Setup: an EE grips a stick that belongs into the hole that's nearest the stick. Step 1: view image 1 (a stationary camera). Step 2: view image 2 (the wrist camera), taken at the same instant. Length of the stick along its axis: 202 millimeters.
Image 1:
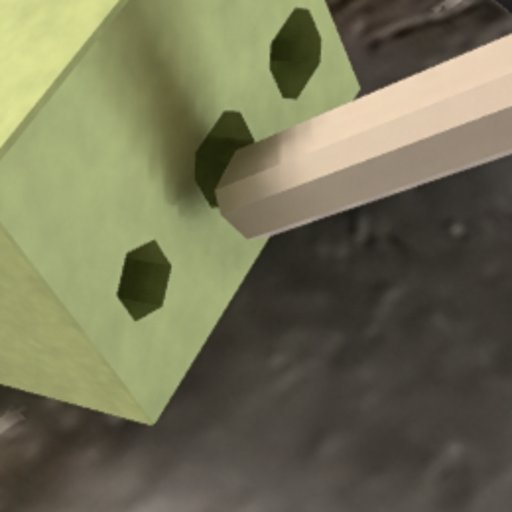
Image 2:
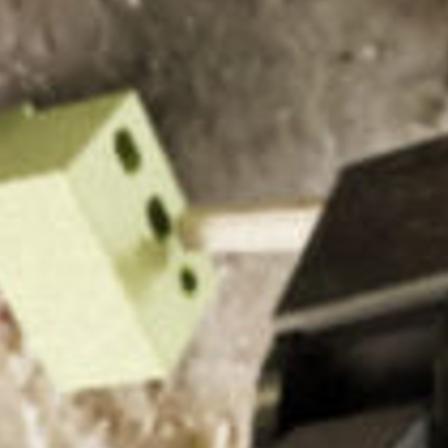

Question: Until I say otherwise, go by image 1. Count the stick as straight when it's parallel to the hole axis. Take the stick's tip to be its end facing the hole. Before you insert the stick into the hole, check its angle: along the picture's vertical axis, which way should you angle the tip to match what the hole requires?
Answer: Up
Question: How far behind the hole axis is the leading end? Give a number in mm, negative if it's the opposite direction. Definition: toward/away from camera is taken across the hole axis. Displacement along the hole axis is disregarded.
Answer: -3
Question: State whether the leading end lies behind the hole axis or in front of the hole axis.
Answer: in front
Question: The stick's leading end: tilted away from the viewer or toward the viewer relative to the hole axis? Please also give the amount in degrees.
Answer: 14 degrees away
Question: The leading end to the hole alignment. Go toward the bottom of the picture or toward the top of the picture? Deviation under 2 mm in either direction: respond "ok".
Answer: up
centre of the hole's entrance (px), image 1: [225, 159]
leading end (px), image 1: [250, 194]
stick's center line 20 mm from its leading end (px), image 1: [375, 146]
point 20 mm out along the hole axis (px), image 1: [368, 177]
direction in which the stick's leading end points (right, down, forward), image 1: [-0.71, 0.22, 0.67]
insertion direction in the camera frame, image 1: [-0.85, -0.14, 0.51]
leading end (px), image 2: [189, 230]
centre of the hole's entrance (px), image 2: [158, 218]
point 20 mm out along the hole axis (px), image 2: [231, 204]
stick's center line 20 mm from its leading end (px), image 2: [243, 227]
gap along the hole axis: 7 mm
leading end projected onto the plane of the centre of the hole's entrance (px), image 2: [166, 235]
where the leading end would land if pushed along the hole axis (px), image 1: [205, 187]
